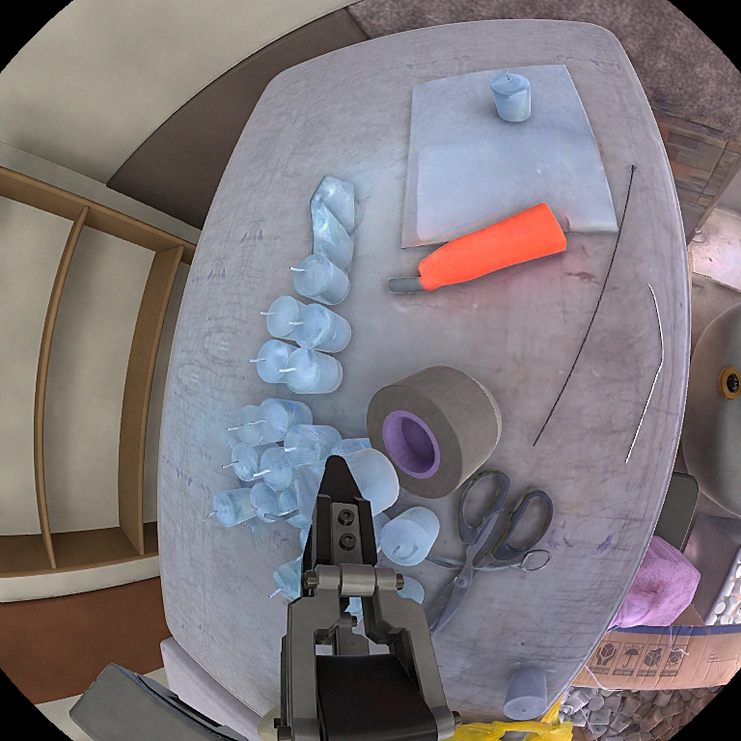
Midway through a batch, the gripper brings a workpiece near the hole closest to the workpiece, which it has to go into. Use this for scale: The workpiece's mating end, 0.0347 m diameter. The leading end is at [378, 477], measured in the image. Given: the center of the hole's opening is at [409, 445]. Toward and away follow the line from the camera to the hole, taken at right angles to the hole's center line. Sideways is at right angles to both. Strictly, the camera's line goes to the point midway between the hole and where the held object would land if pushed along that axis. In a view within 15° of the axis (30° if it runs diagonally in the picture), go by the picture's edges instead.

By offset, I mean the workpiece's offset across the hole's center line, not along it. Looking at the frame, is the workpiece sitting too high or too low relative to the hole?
Too low

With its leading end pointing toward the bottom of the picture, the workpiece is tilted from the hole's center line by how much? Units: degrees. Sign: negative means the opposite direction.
8

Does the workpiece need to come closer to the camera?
Yes.

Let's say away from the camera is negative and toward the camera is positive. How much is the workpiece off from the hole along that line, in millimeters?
-6.4 mm
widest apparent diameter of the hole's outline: 63 px
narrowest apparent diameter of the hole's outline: 40 px
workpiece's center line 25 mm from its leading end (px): [340, 493]
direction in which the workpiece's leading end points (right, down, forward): [0.76, -0.13, 0.64]
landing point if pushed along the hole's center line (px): [408, 457]
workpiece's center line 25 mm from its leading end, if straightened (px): [342, 500]
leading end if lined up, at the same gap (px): [378, 465]
